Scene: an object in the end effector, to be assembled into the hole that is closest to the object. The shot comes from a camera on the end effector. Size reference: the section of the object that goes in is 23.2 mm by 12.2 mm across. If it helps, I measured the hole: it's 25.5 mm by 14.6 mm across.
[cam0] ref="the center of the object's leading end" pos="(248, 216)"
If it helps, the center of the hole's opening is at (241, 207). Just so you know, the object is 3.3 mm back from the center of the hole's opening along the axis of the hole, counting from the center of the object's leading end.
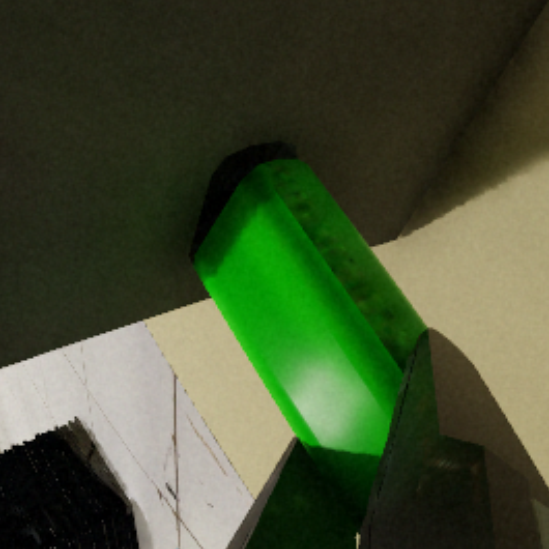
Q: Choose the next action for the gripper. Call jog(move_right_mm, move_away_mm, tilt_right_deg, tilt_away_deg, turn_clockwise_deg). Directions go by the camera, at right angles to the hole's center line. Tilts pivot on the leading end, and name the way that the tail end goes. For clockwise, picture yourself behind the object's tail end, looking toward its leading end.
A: jog(0.0, 2.2, 1, -3, -13)
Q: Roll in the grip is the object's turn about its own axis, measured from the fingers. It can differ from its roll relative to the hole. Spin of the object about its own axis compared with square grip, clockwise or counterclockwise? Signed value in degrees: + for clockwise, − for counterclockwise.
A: -11
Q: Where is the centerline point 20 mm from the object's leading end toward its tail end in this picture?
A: (323, 327)
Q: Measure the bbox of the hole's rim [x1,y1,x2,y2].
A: [188, 142, 297, 265]
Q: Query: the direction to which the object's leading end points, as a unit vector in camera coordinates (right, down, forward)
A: [-0.54, -0.80, 0.28]
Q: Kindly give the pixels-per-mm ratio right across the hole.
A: 6.7
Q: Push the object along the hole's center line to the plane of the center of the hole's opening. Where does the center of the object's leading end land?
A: (237, 201)
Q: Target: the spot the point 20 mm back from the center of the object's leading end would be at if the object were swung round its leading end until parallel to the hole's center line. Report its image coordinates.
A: (323, 324)
